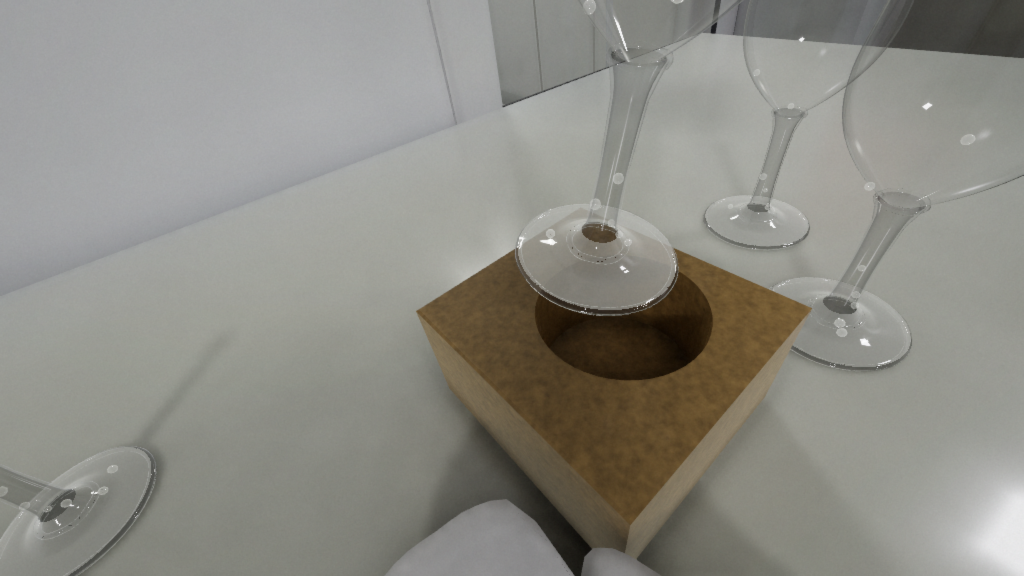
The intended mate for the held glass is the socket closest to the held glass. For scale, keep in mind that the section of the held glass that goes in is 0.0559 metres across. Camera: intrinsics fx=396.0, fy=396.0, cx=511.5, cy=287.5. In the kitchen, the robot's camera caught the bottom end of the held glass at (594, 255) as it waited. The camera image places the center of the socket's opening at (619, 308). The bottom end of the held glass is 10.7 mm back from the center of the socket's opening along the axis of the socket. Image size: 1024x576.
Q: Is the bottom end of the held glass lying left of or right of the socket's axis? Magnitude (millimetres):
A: 8.9 mm left
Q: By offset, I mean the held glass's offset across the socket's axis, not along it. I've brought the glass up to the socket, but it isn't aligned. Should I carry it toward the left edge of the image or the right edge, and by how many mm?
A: The right edge, 8.9 mm
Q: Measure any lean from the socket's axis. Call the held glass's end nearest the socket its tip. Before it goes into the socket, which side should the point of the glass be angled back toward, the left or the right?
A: It should be angled back toward the right.
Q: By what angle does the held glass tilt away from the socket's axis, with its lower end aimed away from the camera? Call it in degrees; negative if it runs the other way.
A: 3
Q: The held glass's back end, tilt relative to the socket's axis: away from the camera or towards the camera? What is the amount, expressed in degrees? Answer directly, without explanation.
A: 3° towards
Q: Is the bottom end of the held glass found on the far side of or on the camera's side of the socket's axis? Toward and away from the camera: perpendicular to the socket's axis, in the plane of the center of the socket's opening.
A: far side
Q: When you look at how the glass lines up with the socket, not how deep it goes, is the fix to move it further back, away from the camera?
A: No
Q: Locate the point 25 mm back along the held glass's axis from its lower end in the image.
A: (607, 195)
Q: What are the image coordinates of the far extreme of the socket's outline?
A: (619, 255)
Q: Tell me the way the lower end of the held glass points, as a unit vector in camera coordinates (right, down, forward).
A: [-0.01, 0.67, 0.74]
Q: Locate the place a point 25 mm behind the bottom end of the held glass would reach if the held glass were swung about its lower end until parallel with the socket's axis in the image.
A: (594, 192)
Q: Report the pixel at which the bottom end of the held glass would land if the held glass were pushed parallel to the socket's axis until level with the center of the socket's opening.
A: (594, 278)
